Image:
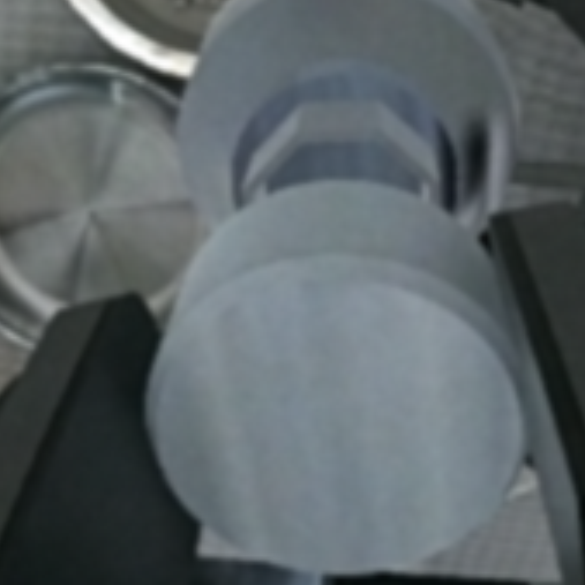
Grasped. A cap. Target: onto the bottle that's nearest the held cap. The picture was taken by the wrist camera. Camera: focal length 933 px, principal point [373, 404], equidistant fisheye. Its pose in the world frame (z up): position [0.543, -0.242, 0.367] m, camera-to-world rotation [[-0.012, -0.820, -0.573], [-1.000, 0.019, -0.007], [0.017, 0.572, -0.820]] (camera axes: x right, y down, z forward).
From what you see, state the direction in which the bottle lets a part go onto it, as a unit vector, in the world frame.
[0.00, 0.00, -1.00]
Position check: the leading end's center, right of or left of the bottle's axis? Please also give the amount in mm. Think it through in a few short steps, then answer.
Leading end at [343, 336], bottle at [343, 223]
Gap along the axis ≈ 31.3 mm
Pushed straight on, it lands at [346, 206]
Its miss has a component of 2.5 px right
Scale that way ≈ 8.11 px/mm
Offset = 2.5 / 8.11 = 0.3 mm
=> right, 0.3 mm
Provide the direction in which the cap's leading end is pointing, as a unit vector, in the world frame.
[-0.01, -0.01, -1.00]
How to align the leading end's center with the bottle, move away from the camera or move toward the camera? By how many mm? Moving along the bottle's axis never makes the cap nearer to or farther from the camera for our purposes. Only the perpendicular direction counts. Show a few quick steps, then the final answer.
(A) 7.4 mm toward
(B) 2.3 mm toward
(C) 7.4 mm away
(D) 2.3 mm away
Leading end at [343, 336], bottle at [343, 223]
Gap along the axis ≈ 31.3 mm
Pushed straight on, it lands at [346, 206]
Its miss has a component of 16.8 px toward the camera
Scale that way ≈ 7.4 px/mm
Offset = 16.8 / 7.4 = 2.3 mm
=> D
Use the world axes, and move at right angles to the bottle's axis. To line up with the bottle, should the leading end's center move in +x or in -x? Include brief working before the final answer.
Move right ≈ -0.3 mm, along [-0.05, -1.00, 0.00]
Move away from the camera ≈ 2.3 mm, along [-1.00, 0.05, 0.00]
x: -0.3 × -0.05 + 2.3 × -1.0 = -2.3 mm
=> -x
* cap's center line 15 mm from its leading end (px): [338, 431]
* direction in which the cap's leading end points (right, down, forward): [0.00, -0.56, 0.83]
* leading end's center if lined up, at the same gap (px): [339, 357]
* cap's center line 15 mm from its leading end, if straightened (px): [341, 432]
